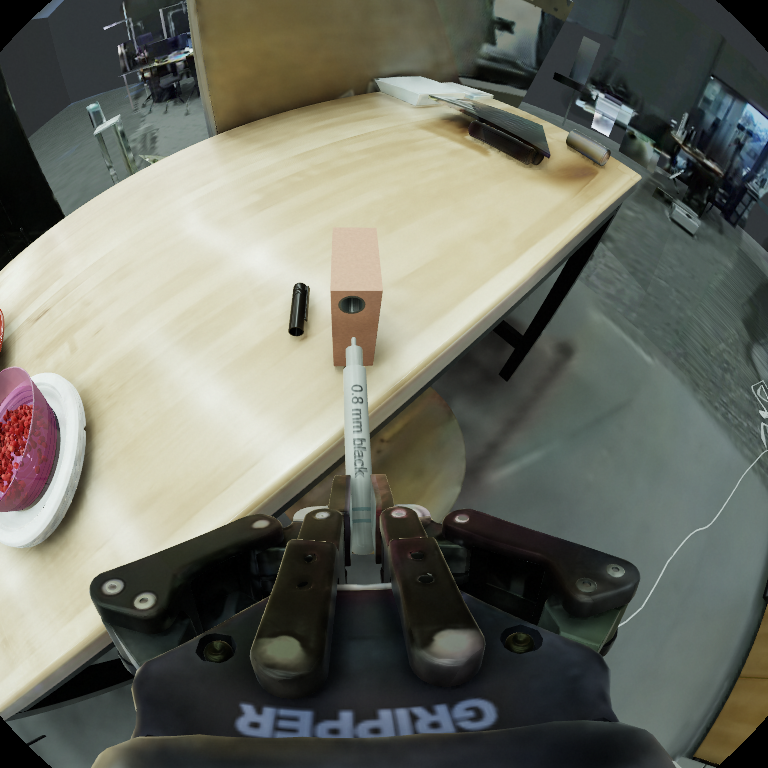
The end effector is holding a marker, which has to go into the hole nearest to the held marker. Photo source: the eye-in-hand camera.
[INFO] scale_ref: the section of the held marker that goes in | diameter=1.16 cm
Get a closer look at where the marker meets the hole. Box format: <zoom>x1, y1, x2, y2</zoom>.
<zoom>300, 270, 470, 440</zoom>
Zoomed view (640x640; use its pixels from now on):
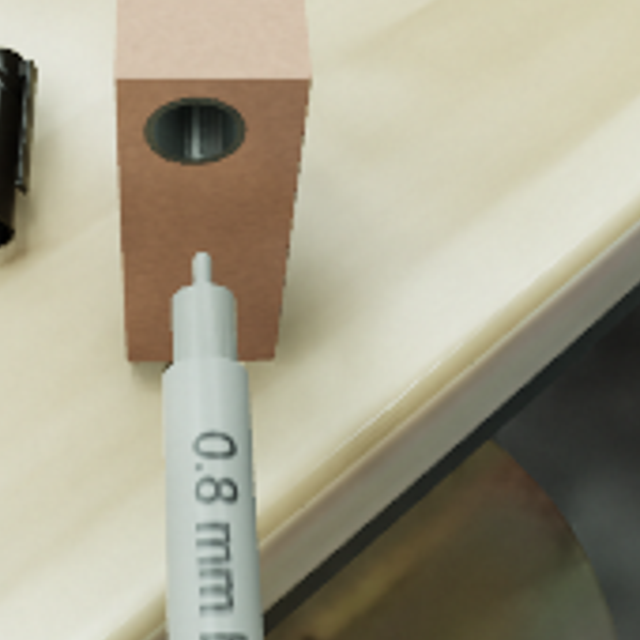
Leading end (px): (202, 253)
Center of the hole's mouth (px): (195, 131)
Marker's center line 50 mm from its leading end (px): (213, 582)
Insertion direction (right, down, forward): [-0.07, -0.87, 0.48]
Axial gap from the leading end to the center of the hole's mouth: 21.5 mm
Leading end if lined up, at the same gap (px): (198, 245)
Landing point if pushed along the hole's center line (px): (198, 140)

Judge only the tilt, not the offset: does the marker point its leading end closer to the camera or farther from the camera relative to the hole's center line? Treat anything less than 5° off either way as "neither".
neither
